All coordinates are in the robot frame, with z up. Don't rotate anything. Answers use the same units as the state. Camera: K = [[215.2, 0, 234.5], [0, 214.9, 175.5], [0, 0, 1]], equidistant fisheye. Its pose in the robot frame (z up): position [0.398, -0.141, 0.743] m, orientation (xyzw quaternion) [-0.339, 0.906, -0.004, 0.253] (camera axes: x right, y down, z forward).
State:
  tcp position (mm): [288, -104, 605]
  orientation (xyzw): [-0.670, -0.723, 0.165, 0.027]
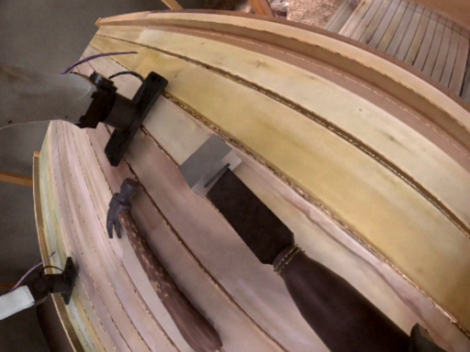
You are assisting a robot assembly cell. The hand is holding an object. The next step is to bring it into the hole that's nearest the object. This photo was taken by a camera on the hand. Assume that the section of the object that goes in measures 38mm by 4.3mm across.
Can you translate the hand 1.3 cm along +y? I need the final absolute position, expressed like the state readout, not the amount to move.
[288, -91, 605]

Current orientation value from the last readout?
[-0.670, -0.723, 0.165, 0.027]
